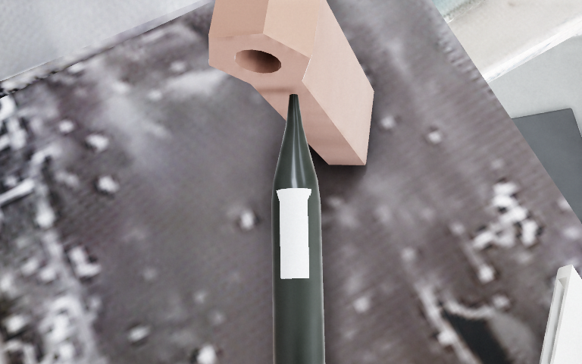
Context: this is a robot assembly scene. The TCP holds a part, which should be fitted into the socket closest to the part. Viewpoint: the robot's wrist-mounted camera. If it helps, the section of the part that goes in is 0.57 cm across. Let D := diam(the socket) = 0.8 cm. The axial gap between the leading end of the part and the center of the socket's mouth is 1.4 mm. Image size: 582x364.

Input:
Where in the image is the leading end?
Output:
x=293, y=95

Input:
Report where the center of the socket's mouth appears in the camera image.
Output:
x=257, y=61

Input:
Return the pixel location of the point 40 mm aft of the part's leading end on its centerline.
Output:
x=298, y=320

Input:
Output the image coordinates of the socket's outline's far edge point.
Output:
x=256, y=72

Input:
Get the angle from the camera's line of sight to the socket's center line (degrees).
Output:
63 degrees

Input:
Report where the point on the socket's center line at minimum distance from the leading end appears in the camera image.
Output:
x=256, y=69

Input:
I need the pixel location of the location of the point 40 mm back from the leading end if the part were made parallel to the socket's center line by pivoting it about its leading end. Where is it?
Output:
x=259, y=318

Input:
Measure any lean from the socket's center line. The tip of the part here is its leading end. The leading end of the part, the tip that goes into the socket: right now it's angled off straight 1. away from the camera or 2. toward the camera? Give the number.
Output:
2

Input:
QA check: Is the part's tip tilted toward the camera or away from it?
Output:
The tip is tilted 5° toward the camera.

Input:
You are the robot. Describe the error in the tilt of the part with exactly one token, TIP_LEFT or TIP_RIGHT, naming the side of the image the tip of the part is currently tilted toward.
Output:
TIP_LEFT

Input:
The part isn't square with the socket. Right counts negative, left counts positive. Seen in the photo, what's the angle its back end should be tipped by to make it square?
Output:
10°

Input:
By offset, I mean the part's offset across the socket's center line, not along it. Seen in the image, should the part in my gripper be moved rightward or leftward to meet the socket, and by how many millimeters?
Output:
Leftward, 7.2 mm

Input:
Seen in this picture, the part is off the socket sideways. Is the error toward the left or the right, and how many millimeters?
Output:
Toward the right, 7.2 mm

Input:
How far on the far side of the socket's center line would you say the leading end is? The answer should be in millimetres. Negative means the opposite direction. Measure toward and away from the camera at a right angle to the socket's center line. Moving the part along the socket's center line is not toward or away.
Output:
7.9

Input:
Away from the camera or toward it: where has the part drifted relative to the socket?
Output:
Away from it
